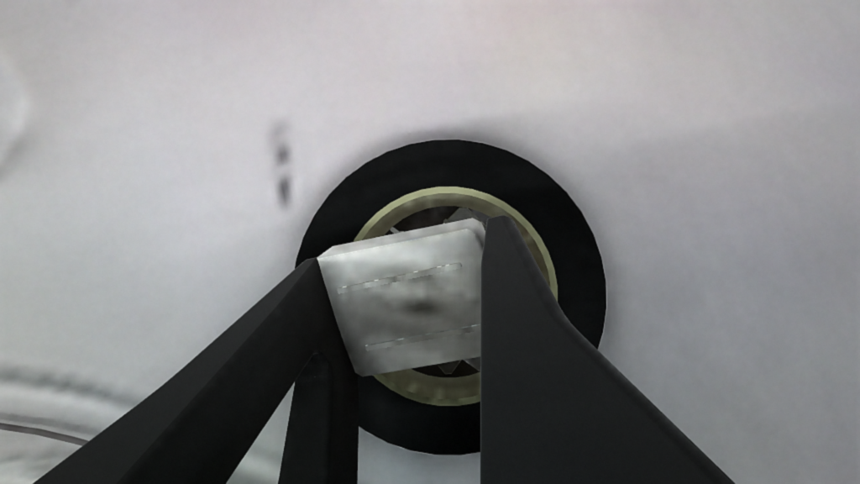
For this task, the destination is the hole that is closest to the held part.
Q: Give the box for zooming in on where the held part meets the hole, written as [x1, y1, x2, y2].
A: [260, 40, 640, 420]
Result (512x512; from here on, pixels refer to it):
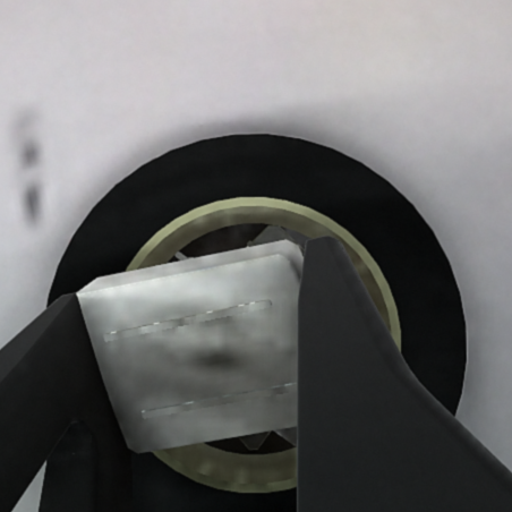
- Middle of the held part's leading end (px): (224, 332)
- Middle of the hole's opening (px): (252, 343)
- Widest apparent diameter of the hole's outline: 279 px
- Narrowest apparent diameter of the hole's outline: 274 px
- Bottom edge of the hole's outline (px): (252, 485)
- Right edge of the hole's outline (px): (393, 343)
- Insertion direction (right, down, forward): [0.04, 0.05, 1.00]
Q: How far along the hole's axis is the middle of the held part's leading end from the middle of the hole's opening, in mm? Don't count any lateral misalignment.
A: Hard to tell from nearly end-on: about 5 to 16 mm. A look from the side would settle it.
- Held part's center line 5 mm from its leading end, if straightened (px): (222, 333)
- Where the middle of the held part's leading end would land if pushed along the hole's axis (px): (227, 330)
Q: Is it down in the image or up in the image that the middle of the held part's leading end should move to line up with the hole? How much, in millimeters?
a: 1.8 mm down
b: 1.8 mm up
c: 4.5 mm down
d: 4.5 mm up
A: a
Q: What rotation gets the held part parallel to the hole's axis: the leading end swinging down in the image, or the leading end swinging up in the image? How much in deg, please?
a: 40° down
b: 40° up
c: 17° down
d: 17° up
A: c
